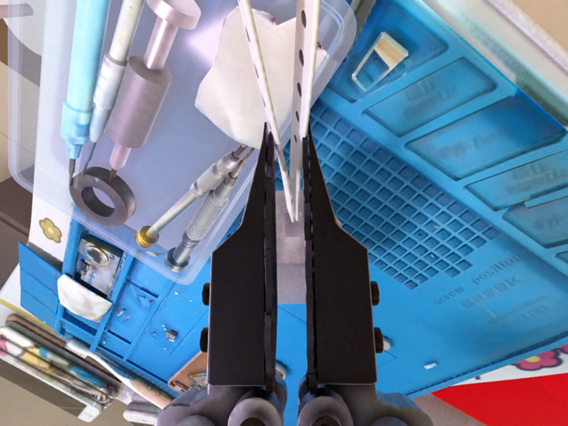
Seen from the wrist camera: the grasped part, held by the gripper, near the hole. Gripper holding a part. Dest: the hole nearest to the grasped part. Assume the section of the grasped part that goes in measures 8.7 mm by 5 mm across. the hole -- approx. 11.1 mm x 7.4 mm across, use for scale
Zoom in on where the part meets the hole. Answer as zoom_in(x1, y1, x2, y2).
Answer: zoom_in(250, 140, 370, 260)
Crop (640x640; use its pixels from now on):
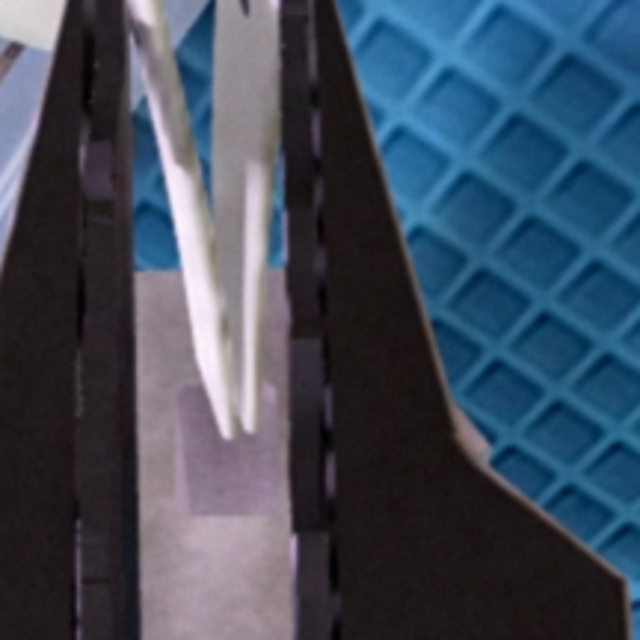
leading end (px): (228, 391)
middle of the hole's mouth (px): (226, 448)
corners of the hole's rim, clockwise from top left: (176, 385), (276, 383), (279, 515), (173, 517)
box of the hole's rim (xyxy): [173, 383, 279, 517]
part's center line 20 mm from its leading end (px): (218, 239)
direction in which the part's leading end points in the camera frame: [0.06, 0.47, 0.88]
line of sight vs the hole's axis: 31°
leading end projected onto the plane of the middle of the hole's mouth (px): (230, 410)
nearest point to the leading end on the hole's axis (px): (225, 429)
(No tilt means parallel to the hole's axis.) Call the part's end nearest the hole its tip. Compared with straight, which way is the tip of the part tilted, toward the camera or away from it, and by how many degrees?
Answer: Away from the camera, 4°
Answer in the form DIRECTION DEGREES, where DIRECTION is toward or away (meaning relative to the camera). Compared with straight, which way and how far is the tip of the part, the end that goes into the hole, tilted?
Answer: away 4
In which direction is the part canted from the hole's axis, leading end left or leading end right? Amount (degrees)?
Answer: 0°
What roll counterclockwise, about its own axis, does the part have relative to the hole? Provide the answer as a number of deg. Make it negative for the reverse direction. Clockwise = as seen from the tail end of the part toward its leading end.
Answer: 16
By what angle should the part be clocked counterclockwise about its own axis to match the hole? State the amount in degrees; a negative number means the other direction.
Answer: -16
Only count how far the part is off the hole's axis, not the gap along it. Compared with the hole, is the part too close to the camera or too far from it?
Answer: Too far
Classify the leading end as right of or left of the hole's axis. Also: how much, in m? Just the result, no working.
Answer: 0.0005 m right
